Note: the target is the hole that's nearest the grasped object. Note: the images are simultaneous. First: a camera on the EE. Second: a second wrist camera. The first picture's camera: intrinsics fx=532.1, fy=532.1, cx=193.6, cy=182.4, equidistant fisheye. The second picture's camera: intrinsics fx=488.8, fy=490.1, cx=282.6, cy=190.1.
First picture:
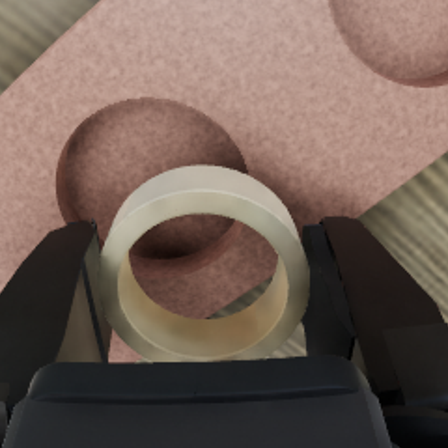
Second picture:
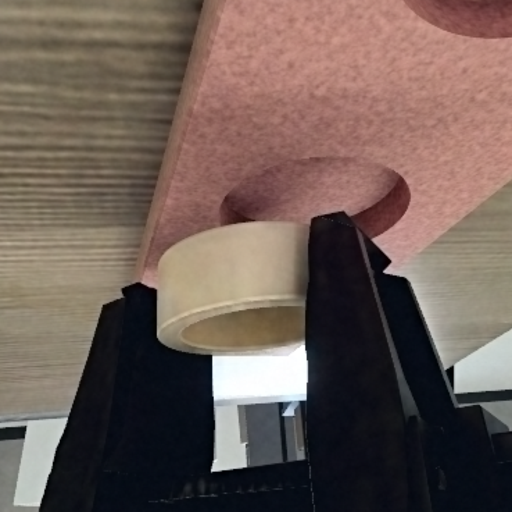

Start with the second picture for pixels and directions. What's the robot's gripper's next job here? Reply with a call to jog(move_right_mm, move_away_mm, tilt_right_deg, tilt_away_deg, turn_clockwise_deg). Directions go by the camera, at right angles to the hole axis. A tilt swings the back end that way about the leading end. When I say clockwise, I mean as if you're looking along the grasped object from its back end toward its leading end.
jog(14.7, 2.3, -1, -3, 0)
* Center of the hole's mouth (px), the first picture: (151, 194)
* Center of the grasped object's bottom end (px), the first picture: (203, 255)
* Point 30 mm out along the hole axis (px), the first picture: (134, 264)
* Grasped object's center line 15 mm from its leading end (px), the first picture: (203, 292)
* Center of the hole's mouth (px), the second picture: (314, 213)
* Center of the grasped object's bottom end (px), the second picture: (254, 261)
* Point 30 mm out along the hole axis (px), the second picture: (333, 342)
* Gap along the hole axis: 11.7 mm
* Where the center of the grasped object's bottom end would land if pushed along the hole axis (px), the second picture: (251, 215)
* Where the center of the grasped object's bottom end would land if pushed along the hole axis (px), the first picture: (204, 230)

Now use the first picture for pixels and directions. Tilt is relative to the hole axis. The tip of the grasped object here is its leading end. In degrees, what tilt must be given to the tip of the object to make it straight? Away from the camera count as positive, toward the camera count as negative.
-3°

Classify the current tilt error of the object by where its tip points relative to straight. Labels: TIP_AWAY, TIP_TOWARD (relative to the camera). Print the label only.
TIP_AWAY
